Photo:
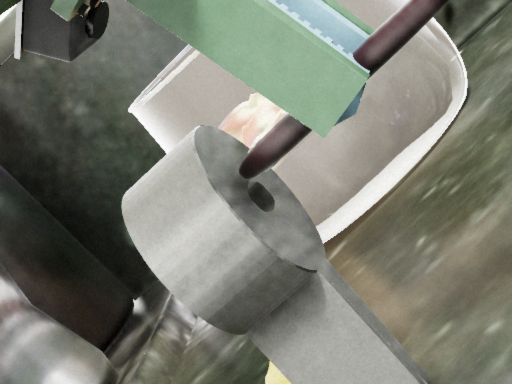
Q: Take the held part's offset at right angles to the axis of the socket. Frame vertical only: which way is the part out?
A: Toward the top
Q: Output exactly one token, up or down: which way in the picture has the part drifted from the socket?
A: up
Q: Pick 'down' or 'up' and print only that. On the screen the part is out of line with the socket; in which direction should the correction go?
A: down
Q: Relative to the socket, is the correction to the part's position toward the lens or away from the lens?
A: Away from the lens
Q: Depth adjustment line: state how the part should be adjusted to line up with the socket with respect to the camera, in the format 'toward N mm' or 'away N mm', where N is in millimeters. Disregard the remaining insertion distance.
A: away 1.8 mm
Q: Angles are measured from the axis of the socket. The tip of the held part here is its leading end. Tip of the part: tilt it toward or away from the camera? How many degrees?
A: Toward, 14°
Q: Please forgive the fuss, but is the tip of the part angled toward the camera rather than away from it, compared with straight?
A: No
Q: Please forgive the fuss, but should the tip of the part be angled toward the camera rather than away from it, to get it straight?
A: Yes
